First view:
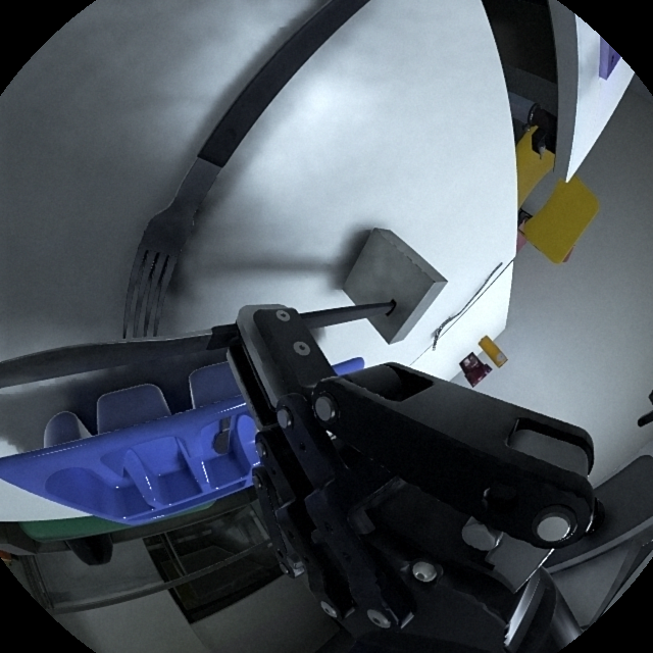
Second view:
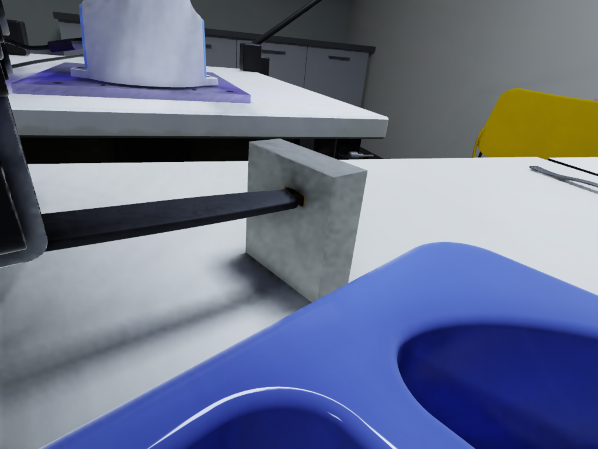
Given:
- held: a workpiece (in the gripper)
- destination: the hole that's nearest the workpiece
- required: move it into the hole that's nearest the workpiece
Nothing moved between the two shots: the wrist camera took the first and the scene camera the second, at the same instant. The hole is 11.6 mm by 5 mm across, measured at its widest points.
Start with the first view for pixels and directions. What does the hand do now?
Tilt the workpiece's back end 5 degrees to the far side, pivoting on its leading end. Roll it 14 degrees counterclockwise, as seen from its back end. Move the workpiece 0.6 mm to the near side. Then guide it straight in.

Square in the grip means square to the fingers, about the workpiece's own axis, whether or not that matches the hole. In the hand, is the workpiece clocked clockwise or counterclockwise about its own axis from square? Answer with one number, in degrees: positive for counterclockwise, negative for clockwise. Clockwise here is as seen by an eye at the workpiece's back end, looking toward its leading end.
-13
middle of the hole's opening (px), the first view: (390, 308)
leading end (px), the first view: (388, 308)
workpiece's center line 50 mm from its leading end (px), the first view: (332, 317)
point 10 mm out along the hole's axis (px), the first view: (380, 309)
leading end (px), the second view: (292, 197)
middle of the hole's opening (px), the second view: (294, 196)
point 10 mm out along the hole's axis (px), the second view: (273, 200)
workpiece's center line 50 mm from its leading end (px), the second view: (164, 214)
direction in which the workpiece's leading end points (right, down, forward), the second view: [0.79, -0.15, 0.59]
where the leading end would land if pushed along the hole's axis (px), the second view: (294, 197)
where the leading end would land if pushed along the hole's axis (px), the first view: (389, 308)
